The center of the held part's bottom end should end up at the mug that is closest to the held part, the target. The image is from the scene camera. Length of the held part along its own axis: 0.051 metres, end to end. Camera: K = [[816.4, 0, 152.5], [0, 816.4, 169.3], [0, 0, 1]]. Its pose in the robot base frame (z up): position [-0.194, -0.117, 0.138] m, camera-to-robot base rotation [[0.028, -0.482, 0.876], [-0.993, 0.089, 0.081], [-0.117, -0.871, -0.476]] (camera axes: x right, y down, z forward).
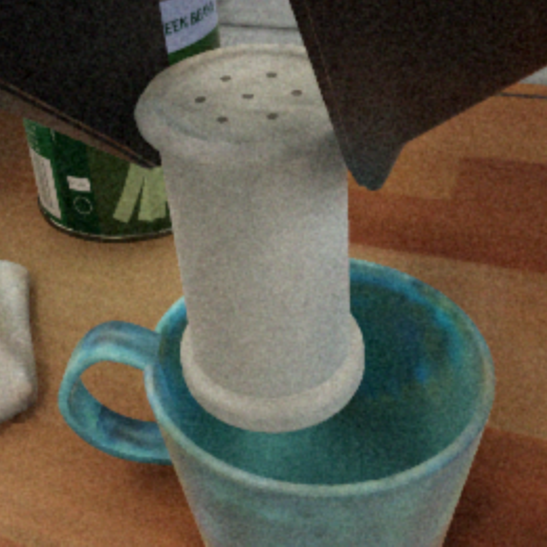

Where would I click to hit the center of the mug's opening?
[311, 351]

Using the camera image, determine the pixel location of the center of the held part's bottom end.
[271, 361]

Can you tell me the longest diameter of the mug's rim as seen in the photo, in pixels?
329 px

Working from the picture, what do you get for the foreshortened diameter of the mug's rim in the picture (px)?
224 px

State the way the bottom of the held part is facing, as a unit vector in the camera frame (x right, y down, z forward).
[0.14, 0.82, 0.55]

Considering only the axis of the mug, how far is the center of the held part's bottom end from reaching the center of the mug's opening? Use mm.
4 mm

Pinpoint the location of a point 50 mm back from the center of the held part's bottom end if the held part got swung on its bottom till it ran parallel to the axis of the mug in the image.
[254, 82]

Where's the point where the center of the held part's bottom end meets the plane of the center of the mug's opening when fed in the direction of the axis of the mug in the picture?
[272, 378]

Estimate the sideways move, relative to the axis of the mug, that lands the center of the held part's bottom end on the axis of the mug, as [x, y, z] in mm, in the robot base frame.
[5.9, -7.3, 0.0]

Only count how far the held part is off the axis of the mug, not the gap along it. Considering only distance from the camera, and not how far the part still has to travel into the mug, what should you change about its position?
Move it farther from the camera

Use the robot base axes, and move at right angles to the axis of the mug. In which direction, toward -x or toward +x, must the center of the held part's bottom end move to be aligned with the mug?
+x

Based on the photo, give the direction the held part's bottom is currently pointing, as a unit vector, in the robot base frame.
[0.09, -0.02, -1.00]

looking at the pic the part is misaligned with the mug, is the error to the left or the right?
to the left

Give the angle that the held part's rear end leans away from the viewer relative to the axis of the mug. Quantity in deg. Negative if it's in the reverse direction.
-5

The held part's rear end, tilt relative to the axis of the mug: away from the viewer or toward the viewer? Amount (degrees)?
toward, 5 degrees
